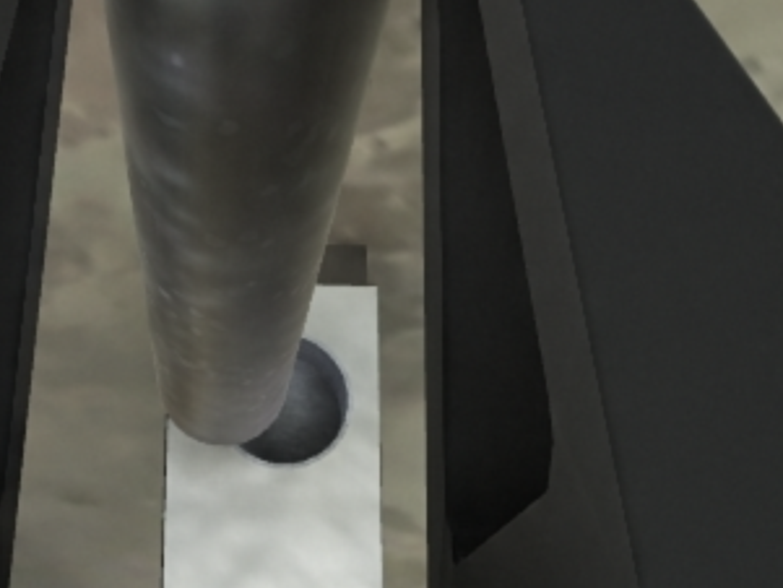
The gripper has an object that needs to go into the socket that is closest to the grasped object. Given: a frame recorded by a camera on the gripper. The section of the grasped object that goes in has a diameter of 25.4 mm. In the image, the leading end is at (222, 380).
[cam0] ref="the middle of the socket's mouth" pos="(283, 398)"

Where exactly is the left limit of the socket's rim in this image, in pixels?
(218, 398)
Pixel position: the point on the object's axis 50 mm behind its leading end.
(227, 327)
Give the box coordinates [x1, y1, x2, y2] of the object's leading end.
[157, 316, 287, 446]
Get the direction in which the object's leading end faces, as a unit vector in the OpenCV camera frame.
[0.02, 0.36, 0.93]
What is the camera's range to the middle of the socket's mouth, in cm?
35.5 cm
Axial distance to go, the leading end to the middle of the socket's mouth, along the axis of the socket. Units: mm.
Can't tell exactly when looking along the axis: about 0 to 33 mm. A side view would help.
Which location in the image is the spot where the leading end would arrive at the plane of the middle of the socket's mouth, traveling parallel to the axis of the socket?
(221, 394)
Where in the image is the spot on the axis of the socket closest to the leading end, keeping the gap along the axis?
(286, 385)
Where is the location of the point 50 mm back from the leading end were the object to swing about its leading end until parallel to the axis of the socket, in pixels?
(225, 322)
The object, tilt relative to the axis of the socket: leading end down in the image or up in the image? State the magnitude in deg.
Up, 1 deg
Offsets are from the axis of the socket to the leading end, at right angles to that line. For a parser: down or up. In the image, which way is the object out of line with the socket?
up
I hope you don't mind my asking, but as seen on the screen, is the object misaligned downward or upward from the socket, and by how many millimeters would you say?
Upward, 1.0 mm
